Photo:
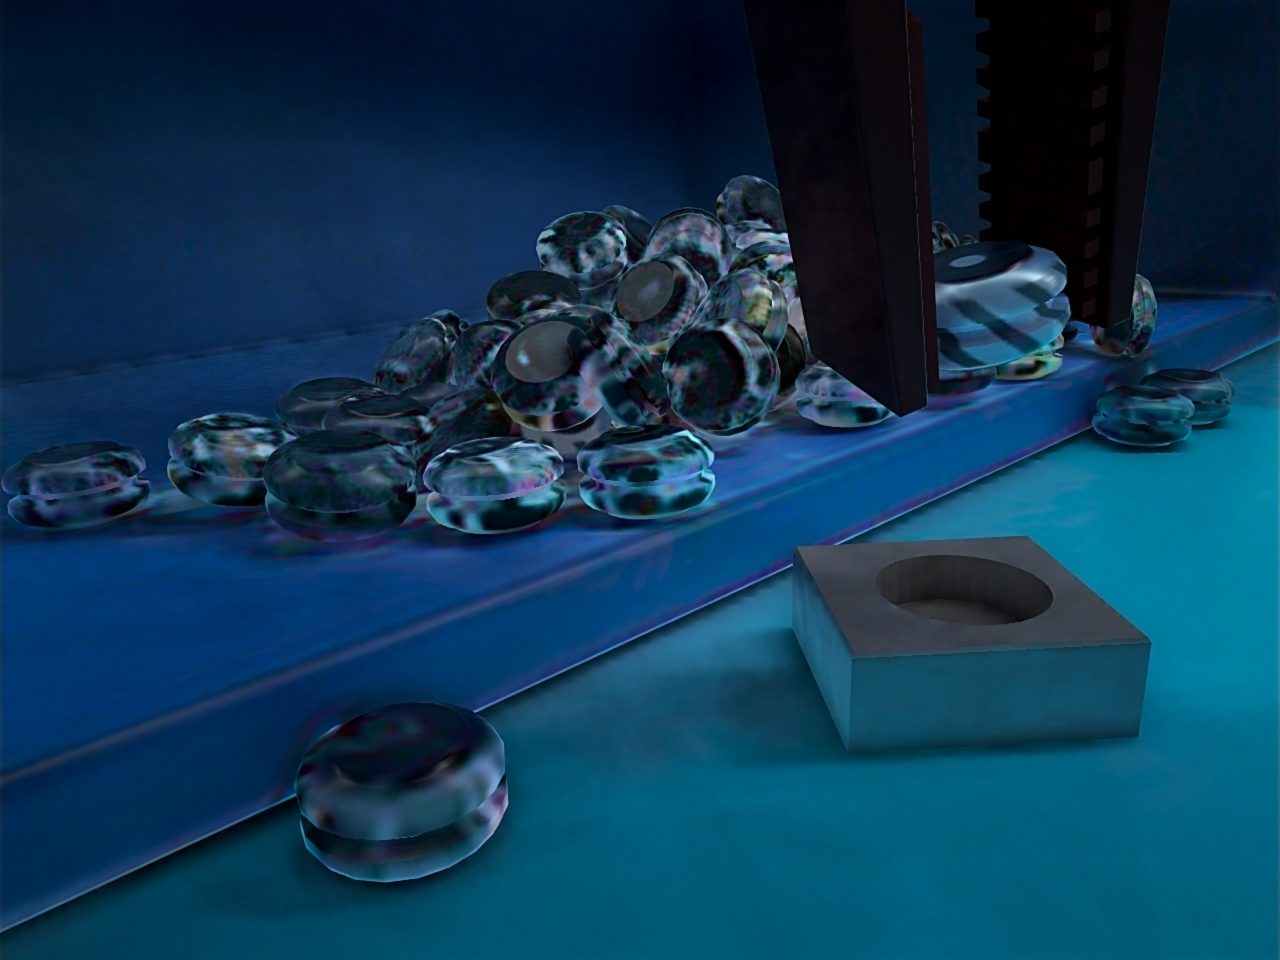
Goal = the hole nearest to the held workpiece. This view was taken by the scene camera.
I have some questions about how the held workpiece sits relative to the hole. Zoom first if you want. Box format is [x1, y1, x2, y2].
[740, 200, 1260, 720]
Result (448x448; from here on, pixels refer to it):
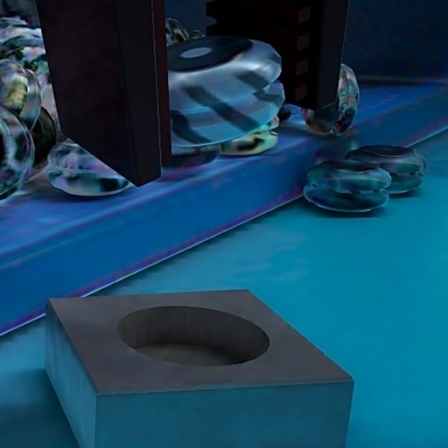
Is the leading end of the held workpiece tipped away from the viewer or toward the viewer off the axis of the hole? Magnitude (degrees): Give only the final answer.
11 degrees away
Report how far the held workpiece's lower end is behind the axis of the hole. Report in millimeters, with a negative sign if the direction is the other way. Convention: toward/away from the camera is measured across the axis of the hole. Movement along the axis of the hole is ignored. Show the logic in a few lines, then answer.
Leading end at [206, 127], hole at [191, 333]
Gap along the axis ≈ 32.3 mm
Pushed straight in, it lands at [191, 323]
Its miss has a component of 10.3 px away from the viewer
Scale that way ≈ 2.43 px/mm
Offset = 10.3 / 2.43 = 4.2 mm
Answer: 4.2
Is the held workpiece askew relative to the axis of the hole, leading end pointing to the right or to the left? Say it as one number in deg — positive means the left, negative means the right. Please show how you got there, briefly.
Leading end at [206, 127]
10 mm back along its center line: [197, 65]
If it were straight, that would be at [211, 61]
The difference has a component of 13.4 px to the left
At about 7.11 px/mm, that's 13.4 / 7.11 = 1.9 mm
Its top leans asin(1.9 / 10) = 11° that way, so its leading end points to the right
Answer: -11
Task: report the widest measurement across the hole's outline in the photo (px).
154
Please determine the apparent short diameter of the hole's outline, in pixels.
58
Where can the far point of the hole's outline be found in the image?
[193, 306]
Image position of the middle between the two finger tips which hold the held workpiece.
[192, 111]
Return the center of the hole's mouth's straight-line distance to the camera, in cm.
14.4 cm
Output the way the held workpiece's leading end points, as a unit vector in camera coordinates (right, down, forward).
[0.27, 0.87, 0.40]
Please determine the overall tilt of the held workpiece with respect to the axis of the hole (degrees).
15
